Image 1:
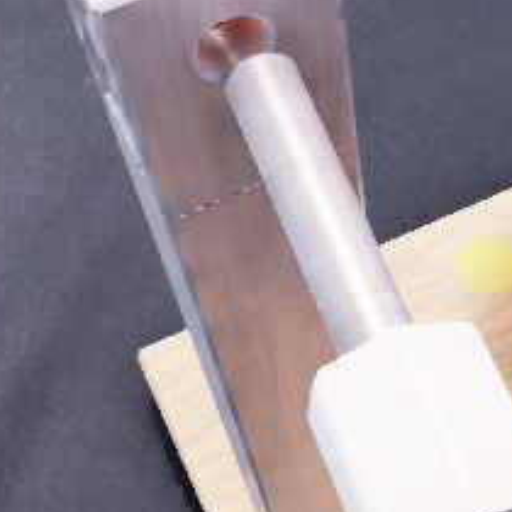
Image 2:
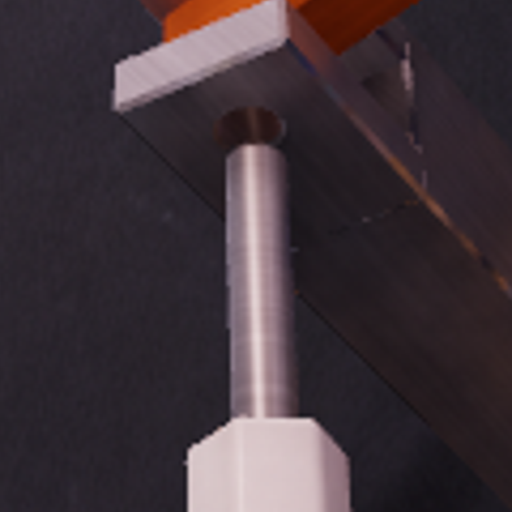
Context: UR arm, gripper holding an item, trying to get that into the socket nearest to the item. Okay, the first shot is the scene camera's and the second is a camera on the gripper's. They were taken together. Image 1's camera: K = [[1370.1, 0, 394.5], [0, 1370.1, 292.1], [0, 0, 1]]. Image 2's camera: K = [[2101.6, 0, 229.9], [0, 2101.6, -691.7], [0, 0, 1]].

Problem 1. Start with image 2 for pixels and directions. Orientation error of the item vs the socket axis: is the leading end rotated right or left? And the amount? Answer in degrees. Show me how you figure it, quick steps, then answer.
Leading end at (255,153)
30 mm back along its center line: (267,471)
If it were straight, that would be at (270,455)
The difference has a component of 3.4 px left
At about 11.43 px/mm, that's 3.4 / 11.43 = 0.3 mm
Its rear end leans asin(0.3 / 30) = 1° that way, so its leading end points right
Answer: Right, 1°
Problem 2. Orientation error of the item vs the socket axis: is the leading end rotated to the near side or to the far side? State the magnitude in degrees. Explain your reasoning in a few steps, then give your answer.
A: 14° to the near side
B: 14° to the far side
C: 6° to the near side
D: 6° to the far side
If it were straight, the item would be seen about 54° from end-on
It's seen about 60° from end-on
Its rear end leans 60 - 54 = 6° to the far side, so its leading end points to the near side
Answer: C
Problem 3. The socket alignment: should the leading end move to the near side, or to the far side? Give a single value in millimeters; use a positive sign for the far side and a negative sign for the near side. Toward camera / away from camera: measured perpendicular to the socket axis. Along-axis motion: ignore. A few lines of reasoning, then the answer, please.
Image 2: leading end at (255,153), socket at (249,129)
Image 1: leading end at (256,70), socket at (234,47)
Let g be the gap along the axis, d the offset away from image 2's camera, and s the offset to the right in image 2
s ≈ 0.5 mm
In image 2 it looks 2.3 mm out along the axis: 0.81 g + 0.59 d = 2.3
In image 1 it looks 0.7 mm across the axis (right is positive): -0.63 d + 0.78 s = 0.7
Solving: g = 3.2 mm, d = -0.5 mm
Answer: +0.5
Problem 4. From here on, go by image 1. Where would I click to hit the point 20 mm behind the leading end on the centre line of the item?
(347,273)
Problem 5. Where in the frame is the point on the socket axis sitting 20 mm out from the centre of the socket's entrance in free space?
(333,231)
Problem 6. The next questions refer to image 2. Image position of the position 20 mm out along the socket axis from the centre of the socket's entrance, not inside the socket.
(257,316)
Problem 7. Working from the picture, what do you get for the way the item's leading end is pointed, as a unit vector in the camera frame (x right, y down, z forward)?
[-0.03, -0.61, 0.79]
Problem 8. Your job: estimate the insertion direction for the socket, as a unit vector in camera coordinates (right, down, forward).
[-0.03, -0.54, 0.84]
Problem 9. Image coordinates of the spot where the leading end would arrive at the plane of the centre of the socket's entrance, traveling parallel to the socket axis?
(254,125)
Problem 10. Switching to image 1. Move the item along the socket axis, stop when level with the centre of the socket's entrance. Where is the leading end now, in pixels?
(241,42)
